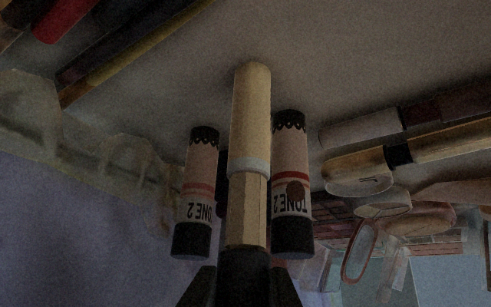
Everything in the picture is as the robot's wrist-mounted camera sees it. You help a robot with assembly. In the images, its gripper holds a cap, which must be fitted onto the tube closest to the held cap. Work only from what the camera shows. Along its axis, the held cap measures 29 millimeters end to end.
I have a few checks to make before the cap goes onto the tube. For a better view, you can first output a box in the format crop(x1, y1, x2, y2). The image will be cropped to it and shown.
crop(190, 197, 300, 307)
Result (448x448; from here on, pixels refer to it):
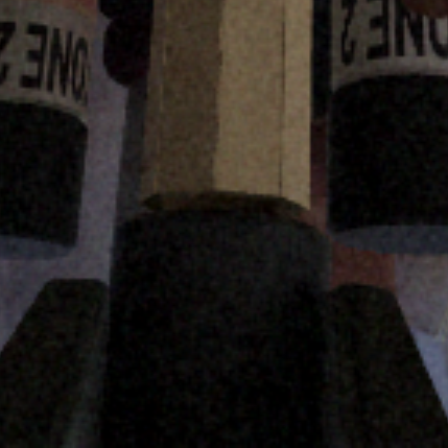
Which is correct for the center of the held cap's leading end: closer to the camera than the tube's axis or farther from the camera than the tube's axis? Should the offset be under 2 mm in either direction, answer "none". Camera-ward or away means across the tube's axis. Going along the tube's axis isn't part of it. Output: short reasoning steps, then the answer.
Leading end at (222, 230), tube at (224, 207)
Gap along the axis ≈ 1.2 mm
Pushed straight on, it lands at (223, 215)
Its miss has a component of 8.2 px farther from the camera
Scale that way ≈ 2.26 px/mm
Offset = 8.2 / 2.26 = 3.6 mm
Answer: farther
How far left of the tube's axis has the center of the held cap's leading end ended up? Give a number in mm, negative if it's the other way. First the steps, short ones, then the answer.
Leading end at (222, 230), tube at (224, 207)
Gap along the axis ≈ 1.2 mm
Pushed straight on, it lands at (223, 215)
Its miss has a component of 0.9 px left
Scale that way ≈ 11.76 px/mm
Offset = 0.9 / 11.76 = 0.1 mm
Answer: 0.1
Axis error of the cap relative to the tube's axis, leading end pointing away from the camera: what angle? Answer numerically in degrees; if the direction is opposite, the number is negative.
1
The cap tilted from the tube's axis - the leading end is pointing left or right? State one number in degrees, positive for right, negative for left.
1
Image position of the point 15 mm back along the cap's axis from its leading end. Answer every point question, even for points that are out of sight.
(211, 424)
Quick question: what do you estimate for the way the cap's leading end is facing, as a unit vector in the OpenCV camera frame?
[0.06, -0.87, 0.48]
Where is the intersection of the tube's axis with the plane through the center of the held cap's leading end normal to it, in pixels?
(223, 222)
